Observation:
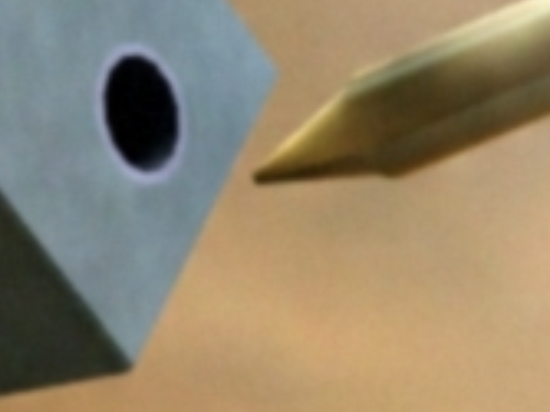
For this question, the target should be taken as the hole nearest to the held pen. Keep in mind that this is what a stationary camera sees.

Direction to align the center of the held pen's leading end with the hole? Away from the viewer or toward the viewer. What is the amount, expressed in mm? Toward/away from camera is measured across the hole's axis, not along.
6.0 mm away

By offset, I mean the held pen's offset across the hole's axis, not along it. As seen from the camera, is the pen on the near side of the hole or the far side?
near

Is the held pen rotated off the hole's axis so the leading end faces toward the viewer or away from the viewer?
toward

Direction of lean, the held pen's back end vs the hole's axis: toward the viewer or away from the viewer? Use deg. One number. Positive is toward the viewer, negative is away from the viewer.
-4.2

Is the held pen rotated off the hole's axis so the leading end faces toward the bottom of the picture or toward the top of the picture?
down

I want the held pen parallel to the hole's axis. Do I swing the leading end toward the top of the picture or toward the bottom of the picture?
up

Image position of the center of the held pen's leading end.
[256, 178]

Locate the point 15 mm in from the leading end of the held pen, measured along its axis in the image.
[397, 118]

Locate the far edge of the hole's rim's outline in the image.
[177, 106]

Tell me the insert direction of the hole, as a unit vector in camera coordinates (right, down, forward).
[-0.80, 0.18, 0.57]

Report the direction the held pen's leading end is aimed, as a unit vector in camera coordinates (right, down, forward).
[-0.79, 0.35, 0.50]

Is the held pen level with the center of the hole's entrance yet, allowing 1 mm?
no

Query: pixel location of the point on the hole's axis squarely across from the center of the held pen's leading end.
[280, 84]

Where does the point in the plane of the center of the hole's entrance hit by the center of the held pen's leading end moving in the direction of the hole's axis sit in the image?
[116, 206]
